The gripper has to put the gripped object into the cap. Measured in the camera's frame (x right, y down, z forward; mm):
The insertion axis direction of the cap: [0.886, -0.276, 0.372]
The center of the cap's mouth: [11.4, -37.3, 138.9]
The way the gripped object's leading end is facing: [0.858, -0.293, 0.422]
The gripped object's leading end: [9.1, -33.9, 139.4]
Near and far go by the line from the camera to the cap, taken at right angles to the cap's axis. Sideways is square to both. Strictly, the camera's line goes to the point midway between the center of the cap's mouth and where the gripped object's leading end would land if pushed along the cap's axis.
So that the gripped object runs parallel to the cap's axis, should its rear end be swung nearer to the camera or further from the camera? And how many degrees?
3.4 deg further

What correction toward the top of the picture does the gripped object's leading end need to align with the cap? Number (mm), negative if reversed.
2.8

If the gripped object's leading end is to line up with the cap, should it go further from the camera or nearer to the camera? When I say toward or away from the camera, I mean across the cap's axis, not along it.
nearer
